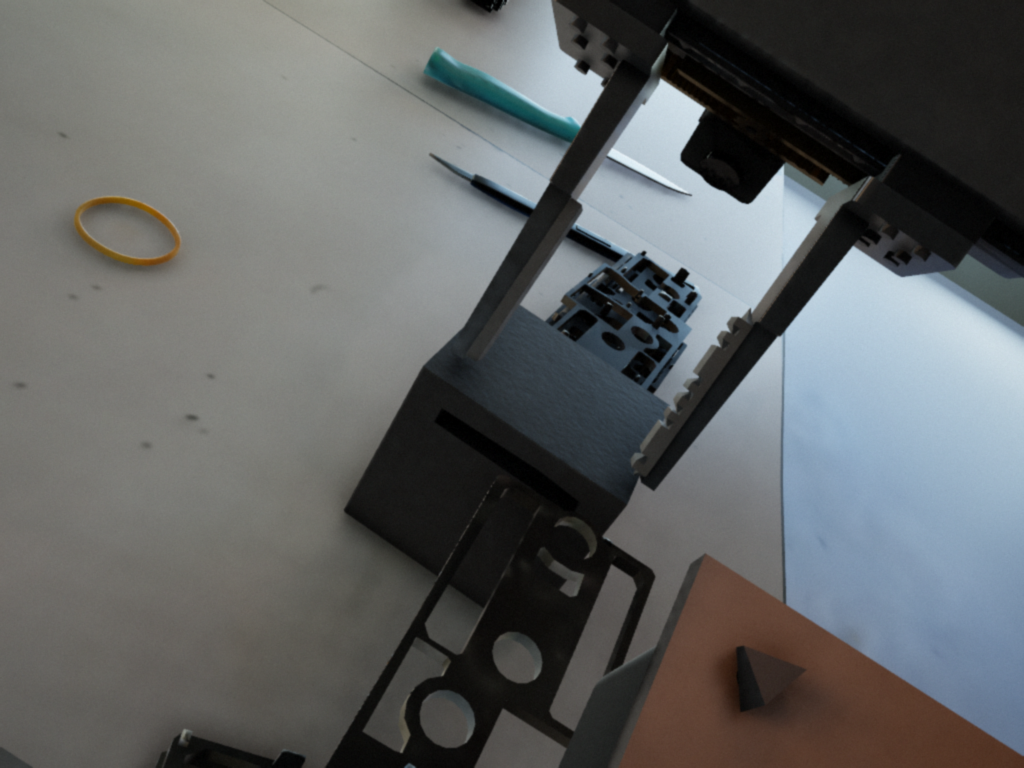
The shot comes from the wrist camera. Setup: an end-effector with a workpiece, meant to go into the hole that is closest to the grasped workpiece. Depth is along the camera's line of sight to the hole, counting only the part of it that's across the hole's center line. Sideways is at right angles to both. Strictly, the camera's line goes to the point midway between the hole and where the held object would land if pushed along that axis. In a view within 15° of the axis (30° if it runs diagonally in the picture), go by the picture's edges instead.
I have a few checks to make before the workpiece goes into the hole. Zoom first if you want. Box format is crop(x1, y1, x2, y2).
crop(280, 158, 890, 768)
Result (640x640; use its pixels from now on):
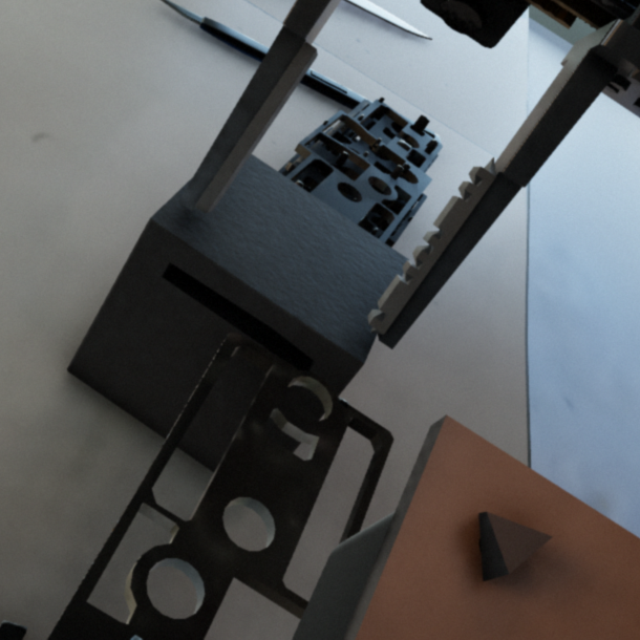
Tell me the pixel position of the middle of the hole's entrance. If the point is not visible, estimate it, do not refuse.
[238, 317]
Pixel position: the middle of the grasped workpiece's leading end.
[312, 378]
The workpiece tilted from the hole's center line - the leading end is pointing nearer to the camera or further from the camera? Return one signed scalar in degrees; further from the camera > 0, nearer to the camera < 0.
-12
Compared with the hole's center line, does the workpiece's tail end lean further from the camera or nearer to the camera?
further
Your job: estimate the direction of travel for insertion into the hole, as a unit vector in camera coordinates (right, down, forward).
[0.33, -0.41, 0.85]
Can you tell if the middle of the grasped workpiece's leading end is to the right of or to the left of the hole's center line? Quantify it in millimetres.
right, 20.1 mm
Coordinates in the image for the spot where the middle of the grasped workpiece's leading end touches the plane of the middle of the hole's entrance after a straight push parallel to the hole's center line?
[338, 328]
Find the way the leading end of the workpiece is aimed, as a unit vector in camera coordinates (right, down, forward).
[0.38, -0.58, 0.72]
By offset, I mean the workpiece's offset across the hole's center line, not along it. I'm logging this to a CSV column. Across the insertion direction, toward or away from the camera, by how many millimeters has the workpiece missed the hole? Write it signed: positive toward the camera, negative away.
11.5
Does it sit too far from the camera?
No.
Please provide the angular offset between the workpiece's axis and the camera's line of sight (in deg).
49°
